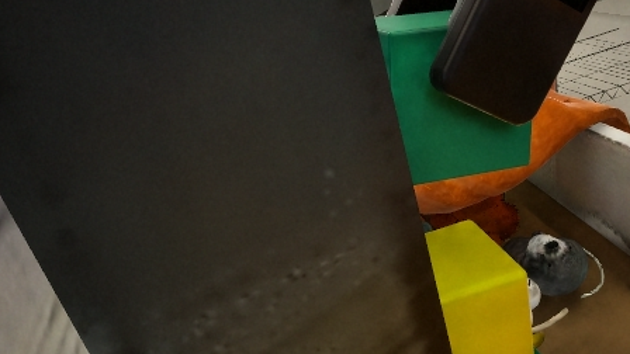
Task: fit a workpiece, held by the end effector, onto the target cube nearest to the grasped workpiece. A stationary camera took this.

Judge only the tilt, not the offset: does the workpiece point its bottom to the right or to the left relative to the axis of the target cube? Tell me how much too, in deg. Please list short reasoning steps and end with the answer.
Bottom at (433, 156)
20 mm back along its center line: (432, 64)
If it were straight, that would be at (419, 68)
The difference has a component of 13.8 px to the right
At about 4.95 px/mm, that's 13.8 / 4.95 = 2.8 mm
Its top leans asin(2.8 / 20) = 8° that way, so its bottom points to the left
Answer: Left, 8°

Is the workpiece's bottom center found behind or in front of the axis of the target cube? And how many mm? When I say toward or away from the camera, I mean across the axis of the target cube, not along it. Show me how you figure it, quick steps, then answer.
Bottom at (433, 156), target cube at (442, 258)
Gap along the axis ≈ 29.5 mm
Pushed straight on, it lands at (451, 265)
Its miss has a component of 8.3 px toward the viewer
Scale that way ≈ 2.38 px/mm
Offset = 8.3 / 2.38 = 3.5 mm
Answer: In front, 3.5 mm

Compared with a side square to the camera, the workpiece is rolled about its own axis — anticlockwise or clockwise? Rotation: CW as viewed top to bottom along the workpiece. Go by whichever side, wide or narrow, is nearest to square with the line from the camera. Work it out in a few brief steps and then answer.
Across its bottom, its midline runs from (370, 166) to (493, 146)
Square to the camera, that would run from (367, 157) to (502, 154)
So it's rolled about 24° anticlockwise
Answer: Anticlockwise
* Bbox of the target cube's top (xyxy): [369, 215, 527, 311]
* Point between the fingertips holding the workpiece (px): (444, 93)
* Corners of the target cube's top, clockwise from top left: (369, 248), (469, 215), (527, 269), (407, 311)
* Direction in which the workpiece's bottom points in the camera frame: [0.07, 0.93, 0.36]
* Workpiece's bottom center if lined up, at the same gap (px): (423, 151)
